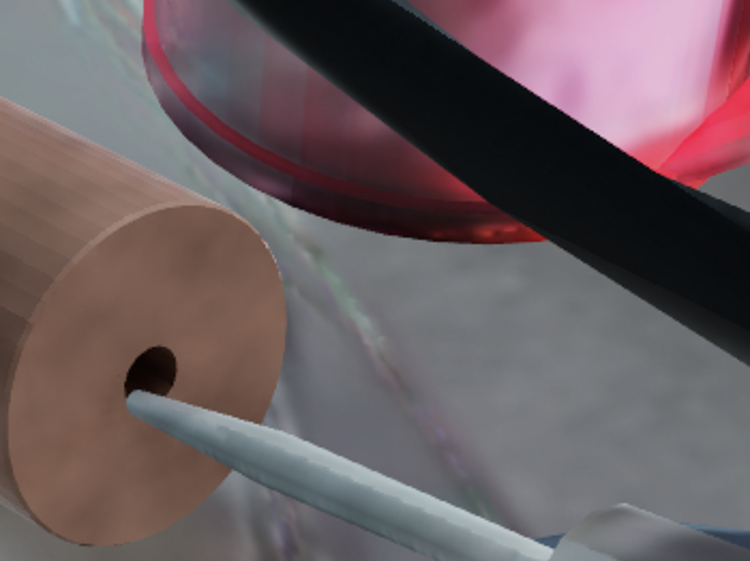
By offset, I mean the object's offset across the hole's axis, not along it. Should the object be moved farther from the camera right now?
Yes
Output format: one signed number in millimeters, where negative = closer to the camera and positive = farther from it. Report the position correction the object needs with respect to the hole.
2
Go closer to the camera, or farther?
Farther.
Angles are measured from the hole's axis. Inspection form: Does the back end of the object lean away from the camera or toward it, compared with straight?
The back end leans 5° toward the camera.
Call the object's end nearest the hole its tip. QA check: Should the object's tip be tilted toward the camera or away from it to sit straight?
The tip should be tilted 5° toward the camera.
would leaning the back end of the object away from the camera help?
yes
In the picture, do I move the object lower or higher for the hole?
Move it higher in the picture.
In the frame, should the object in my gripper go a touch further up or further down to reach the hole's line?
up
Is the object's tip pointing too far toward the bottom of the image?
Yes
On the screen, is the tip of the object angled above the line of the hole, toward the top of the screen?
No
